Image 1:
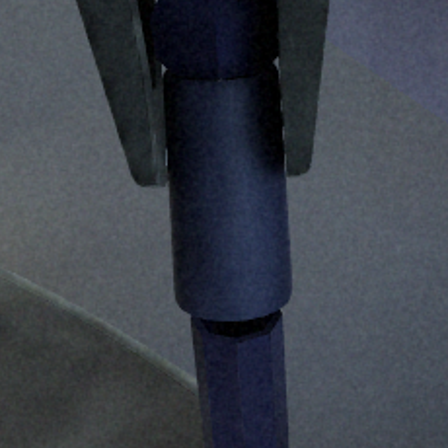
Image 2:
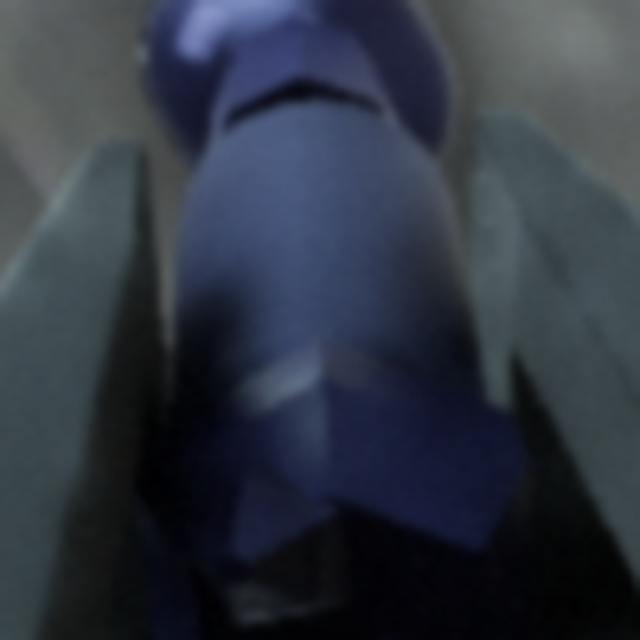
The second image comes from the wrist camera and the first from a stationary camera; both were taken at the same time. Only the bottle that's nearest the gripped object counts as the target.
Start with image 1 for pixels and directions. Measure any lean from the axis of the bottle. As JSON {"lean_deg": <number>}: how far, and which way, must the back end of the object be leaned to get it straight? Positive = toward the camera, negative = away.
{"lean_deg": 8.4}
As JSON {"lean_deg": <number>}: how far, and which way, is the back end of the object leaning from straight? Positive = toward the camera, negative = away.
{"lean_deg": -8.4}
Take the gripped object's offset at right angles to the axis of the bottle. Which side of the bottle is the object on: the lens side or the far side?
the far side
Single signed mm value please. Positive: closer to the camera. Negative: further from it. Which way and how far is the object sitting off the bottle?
-3.3
